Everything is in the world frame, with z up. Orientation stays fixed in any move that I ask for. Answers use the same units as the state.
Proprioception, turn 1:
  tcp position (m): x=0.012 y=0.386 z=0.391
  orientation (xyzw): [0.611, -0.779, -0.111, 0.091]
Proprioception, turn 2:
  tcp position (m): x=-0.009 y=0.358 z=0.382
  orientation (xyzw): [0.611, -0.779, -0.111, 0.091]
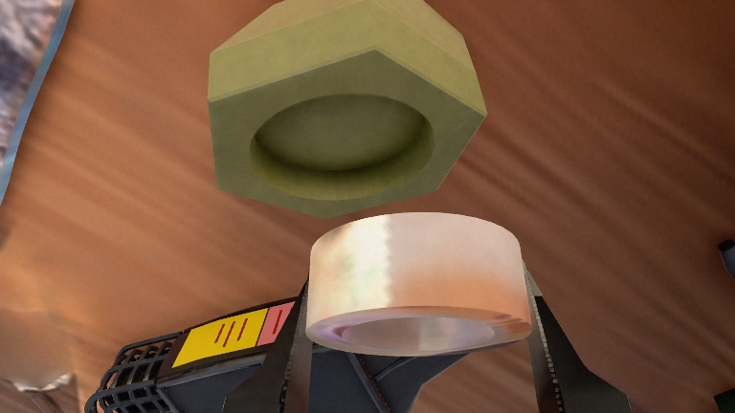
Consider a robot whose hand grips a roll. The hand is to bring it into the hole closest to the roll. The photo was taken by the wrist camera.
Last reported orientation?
[0.611, -0.779, -0.111, 0.091]

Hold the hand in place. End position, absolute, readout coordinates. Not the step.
x=-0.009 y=0.358 z=0.382

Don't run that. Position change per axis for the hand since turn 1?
x=-0.021 y=-0.028 z=-0.009
